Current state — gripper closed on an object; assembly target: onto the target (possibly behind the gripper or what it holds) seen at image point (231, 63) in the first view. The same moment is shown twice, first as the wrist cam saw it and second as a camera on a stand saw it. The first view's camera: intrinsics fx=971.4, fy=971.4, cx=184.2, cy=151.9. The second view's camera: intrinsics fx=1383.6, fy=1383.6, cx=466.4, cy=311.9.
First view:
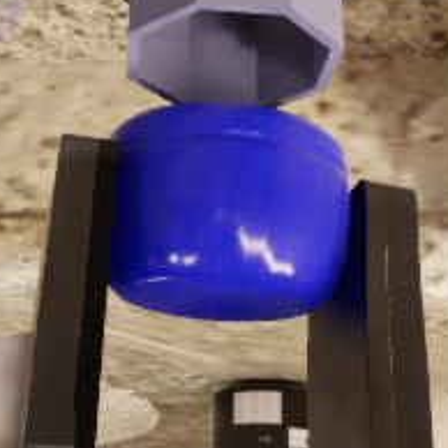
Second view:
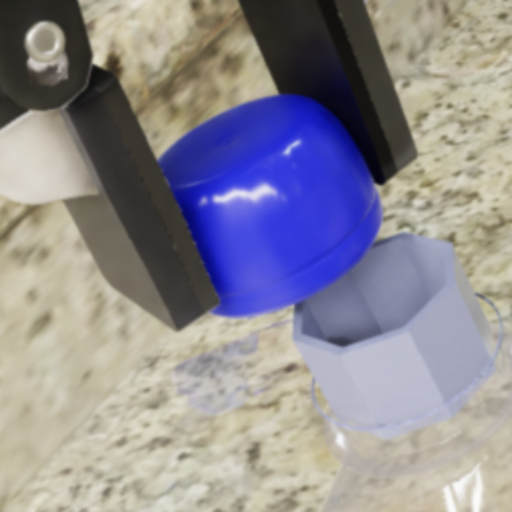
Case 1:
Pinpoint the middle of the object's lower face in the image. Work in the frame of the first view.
(226, 147)
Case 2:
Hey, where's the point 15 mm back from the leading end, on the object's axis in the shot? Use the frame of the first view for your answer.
(218, 259)
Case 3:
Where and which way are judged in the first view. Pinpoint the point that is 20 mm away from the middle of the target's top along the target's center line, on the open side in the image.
(227, 221)
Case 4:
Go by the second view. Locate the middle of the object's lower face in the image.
(291, 256)
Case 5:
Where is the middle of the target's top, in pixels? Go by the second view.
(372, 290)
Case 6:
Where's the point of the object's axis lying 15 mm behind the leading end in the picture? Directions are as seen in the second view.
(245, 172)
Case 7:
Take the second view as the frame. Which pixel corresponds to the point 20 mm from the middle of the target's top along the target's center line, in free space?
(315, 178)
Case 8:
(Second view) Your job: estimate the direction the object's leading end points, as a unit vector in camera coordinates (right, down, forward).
[0.37, 0.78, 0.51]
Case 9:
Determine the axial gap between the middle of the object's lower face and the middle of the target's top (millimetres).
4
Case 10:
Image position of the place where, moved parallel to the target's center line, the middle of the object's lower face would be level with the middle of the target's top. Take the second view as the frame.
(302, 276)
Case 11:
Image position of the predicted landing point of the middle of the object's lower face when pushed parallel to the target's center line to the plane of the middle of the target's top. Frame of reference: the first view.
(226, 120)
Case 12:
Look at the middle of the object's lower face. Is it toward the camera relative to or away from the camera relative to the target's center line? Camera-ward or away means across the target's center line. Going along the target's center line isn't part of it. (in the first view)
Away
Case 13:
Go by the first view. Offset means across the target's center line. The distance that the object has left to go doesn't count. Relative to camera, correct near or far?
Near
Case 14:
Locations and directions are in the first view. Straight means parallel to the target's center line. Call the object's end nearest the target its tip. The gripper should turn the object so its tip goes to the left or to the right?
So the tip goes to the left.
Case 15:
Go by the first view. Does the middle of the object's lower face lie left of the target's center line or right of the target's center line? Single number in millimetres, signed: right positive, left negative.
0
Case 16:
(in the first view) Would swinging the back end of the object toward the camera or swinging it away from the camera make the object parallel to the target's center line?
Toward
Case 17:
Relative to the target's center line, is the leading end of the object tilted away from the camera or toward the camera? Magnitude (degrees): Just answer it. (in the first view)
4° toward
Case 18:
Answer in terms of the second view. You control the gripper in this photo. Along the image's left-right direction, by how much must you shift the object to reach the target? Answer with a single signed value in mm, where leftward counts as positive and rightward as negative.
-8 mm
